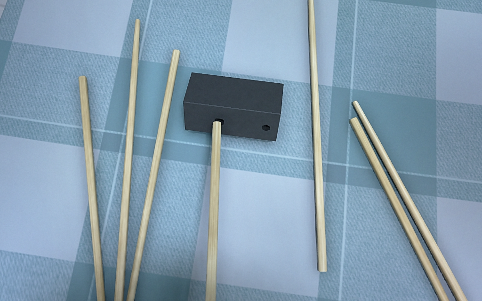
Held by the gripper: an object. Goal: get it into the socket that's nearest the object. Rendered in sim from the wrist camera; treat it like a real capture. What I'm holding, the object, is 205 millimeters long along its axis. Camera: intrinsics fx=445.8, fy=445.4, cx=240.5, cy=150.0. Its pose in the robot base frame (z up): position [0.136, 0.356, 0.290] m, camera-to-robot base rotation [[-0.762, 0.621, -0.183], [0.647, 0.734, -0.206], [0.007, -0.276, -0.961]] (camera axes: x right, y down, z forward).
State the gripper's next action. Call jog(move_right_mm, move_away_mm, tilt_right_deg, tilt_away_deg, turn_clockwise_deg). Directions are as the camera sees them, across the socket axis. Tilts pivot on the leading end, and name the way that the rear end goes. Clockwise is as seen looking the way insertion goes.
jog(1.1, 6.3, -7, 1, 0)
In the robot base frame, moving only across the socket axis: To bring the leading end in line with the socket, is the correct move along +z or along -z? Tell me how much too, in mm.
-z, 6 mm
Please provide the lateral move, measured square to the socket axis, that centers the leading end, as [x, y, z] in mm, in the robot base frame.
[1.7, 1.9, -5.8]
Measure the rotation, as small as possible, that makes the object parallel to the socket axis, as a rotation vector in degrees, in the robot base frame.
[2, 2, -7]
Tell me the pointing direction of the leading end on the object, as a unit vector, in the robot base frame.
[-0.59, -0.70, -0.40]
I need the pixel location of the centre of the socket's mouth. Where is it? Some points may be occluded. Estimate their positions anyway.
(219, 121)
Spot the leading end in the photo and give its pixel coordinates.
(217, 123)
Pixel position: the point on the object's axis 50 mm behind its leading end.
(214, 191)
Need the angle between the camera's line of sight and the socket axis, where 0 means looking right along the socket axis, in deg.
48°
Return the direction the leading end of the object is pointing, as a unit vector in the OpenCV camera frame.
[-0.01, -0.77, 0.63]
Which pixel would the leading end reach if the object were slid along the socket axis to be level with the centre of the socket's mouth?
(218, 114)
